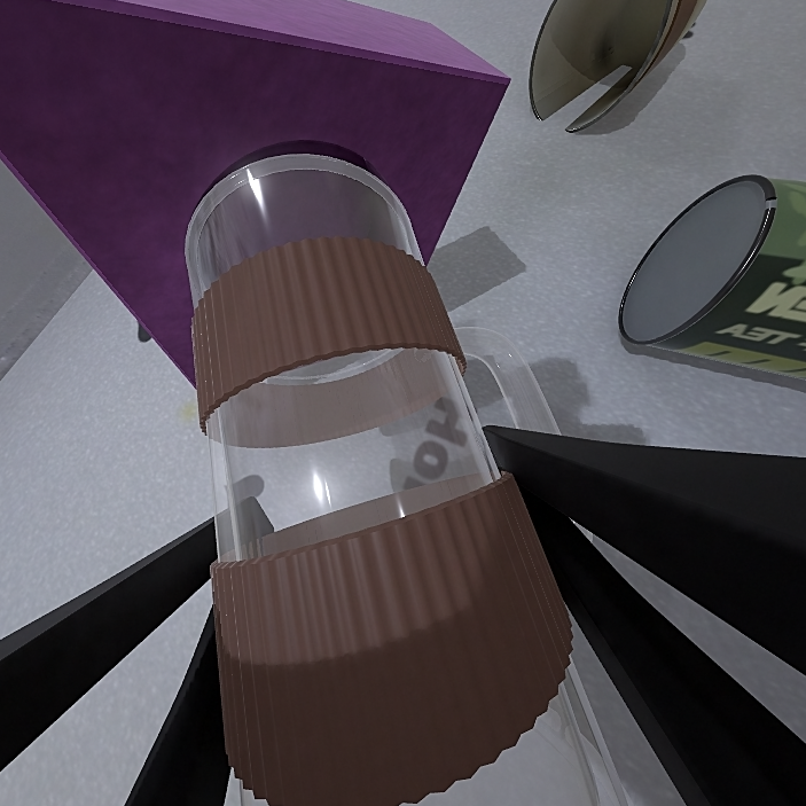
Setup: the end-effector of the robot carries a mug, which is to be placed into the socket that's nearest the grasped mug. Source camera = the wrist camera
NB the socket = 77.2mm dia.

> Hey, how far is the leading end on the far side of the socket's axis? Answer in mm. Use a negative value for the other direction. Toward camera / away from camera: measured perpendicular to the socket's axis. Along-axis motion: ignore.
-5
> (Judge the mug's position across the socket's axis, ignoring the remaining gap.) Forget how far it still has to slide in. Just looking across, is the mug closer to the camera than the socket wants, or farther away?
closer
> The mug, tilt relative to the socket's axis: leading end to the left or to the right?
right
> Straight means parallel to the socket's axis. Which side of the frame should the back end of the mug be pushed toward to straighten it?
Right
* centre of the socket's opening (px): (310, 271)
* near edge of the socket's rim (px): (248, 153)
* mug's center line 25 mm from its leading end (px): (328, 338)
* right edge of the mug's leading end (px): (413, 242)
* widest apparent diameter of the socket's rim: 221 px
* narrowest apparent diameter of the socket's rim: 192 px
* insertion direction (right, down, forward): [-0.44, -0.83, 0.34]
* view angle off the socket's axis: 43 deg
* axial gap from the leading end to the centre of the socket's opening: 9 mm
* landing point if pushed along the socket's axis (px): (304, 261)
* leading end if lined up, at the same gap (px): (318, 287)
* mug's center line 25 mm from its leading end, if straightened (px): (341, 332)
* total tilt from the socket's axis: 11 deg
